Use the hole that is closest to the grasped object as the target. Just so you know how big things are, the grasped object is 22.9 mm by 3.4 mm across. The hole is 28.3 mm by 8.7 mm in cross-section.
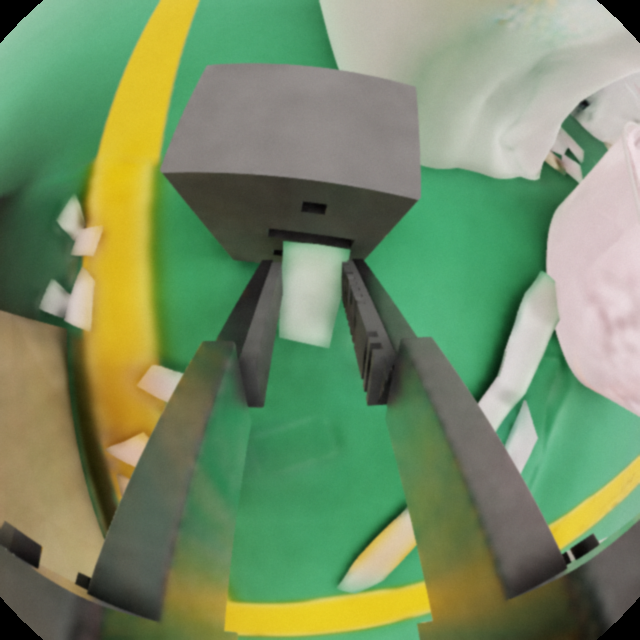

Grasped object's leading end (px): (317, 244)
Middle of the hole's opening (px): (309, 237)
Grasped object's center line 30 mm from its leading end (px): (304, 330)
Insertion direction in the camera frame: [0.12, -0.99, 0.06]
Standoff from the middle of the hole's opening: 0 mm
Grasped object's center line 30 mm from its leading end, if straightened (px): (306, 332)
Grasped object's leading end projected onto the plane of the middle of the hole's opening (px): (317, 243)

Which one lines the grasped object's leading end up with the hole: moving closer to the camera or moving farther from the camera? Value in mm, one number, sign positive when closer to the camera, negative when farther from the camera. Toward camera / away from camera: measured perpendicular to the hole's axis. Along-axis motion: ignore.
5

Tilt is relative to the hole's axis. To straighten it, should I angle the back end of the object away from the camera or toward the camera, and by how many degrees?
Toward the camera, 12 degrees

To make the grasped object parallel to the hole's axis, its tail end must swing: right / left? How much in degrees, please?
Right, 1 degree

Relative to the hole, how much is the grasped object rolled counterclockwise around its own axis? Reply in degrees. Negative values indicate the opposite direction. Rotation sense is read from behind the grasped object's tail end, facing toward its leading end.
7

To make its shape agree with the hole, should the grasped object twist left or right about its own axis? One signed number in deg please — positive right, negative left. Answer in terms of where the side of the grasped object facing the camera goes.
7

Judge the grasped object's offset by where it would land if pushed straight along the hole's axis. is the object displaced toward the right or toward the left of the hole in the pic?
toward the right

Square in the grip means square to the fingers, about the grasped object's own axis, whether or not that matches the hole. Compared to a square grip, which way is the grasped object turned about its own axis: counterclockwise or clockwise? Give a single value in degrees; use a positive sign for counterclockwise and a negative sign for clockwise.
7
